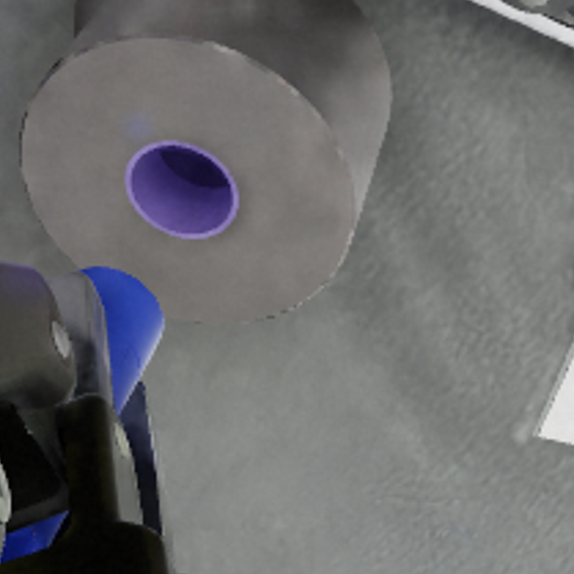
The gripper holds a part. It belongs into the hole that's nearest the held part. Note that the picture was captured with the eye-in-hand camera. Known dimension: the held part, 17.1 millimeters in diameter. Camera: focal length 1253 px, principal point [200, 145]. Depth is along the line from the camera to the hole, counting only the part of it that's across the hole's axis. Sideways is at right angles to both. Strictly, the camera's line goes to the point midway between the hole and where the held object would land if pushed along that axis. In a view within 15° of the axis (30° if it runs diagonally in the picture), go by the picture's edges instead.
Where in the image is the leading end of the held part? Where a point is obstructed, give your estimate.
[112, 310]
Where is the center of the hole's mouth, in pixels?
[181, 190]
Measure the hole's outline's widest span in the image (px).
107 px
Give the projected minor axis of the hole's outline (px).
82 px
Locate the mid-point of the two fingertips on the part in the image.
[56, 368]
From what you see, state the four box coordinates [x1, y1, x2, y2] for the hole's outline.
[130, 146, 232, 234]
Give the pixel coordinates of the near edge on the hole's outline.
[200, 153]
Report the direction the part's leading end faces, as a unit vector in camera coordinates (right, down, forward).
[0.29, -0.51, 0.81]
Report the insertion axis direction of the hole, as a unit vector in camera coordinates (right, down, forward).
[0.28, -0.54, 0.79]
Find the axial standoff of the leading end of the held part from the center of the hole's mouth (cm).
4.04 cm
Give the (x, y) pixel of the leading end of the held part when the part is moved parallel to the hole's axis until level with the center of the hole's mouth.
[188, 166]
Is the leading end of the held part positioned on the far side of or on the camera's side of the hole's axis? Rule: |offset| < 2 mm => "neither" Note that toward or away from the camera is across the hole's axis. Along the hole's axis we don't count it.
Camera's side
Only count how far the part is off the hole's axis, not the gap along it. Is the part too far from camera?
No
